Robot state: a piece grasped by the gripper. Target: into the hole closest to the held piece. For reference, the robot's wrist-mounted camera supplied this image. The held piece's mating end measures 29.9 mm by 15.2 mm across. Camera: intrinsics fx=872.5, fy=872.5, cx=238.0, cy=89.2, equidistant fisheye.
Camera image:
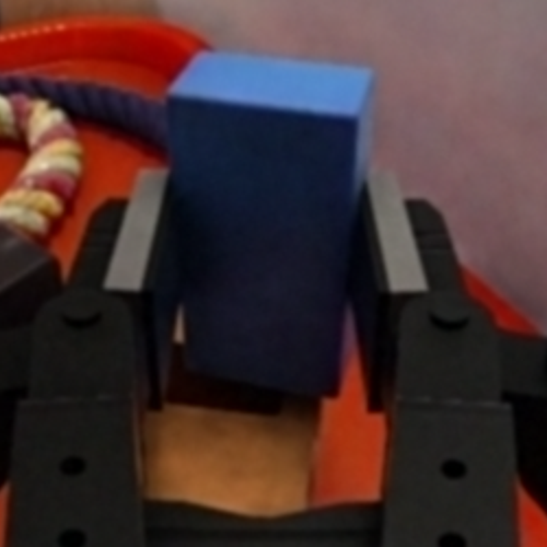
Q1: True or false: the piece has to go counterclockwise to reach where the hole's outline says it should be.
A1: True.

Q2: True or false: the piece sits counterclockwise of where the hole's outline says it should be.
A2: False.

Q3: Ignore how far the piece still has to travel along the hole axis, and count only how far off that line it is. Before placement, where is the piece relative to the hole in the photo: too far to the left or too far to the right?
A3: It's too far to the right.

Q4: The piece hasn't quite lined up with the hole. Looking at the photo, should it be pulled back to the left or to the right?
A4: It should be pulled back to the left.

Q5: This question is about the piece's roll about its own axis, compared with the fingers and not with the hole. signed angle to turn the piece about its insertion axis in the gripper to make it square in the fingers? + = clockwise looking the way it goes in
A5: -15.3°

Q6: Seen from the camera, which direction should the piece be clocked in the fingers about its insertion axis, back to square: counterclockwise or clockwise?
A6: counterclockwise
